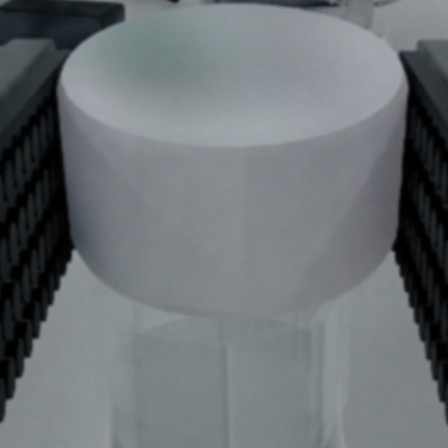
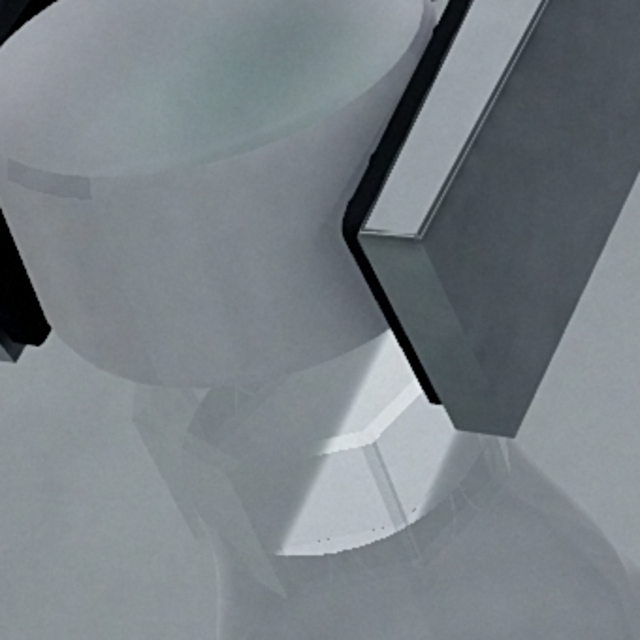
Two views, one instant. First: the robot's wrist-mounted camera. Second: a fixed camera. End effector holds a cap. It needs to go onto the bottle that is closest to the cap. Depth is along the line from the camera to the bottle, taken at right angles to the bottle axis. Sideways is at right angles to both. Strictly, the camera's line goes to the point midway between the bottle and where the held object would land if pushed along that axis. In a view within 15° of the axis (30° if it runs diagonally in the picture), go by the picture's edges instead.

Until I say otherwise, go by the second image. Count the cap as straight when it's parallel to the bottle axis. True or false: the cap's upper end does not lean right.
false
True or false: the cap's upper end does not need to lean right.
true
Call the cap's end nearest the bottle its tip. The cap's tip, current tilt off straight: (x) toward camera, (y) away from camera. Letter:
x
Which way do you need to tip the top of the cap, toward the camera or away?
toward
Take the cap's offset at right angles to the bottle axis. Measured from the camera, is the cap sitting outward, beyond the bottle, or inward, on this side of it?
Outward
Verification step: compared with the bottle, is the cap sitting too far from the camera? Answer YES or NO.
YES
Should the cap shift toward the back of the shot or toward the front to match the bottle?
Toward the front
